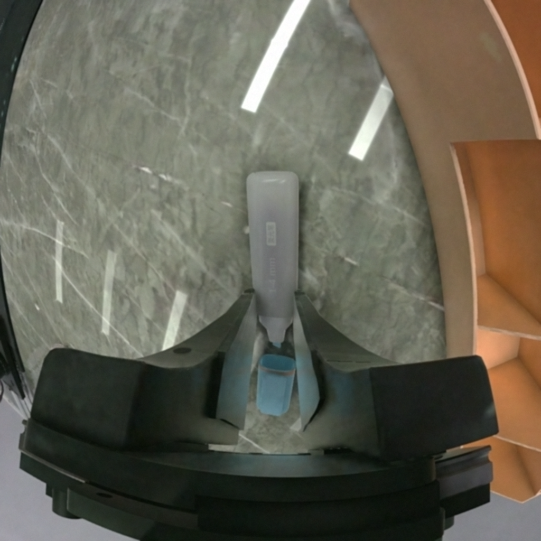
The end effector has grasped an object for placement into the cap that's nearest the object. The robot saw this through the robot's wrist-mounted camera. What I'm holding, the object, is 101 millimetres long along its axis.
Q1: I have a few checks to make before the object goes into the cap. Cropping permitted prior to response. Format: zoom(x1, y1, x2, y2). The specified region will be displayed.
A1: zoom(220, 290, 320, 390)
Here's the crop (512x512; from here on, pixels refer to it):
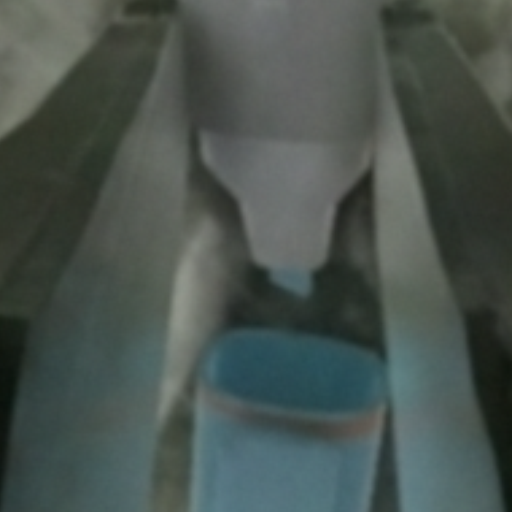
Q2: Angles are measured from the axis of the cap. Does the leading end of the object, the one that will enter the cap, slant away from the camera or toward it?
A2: away
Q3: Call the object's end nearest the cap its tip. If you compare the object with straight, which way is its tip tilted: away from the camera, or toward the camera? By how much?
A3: Away from the camera, 5 degrees
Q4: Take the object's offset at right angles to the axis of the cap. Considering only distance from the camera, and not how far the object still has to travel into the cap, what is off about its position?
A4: It is too far from the camera
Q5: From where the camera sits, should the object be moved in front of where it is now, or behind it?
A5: in front
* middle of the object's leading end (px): [297, 290]
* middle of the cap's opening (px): [294, 373]
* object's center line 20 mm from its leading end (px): [295, 159]
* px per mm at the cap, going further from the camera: 5.4
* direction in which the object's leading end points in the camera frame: [0.03, 0.89, 0.46]
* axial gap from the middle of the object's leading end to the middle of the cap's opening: 11.2 mm
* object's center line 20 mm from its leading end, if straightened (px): [311, 151]
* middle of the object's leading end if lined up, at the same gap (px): [302, 303]
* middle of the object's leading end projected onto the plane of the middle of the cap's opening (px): [290, 360]
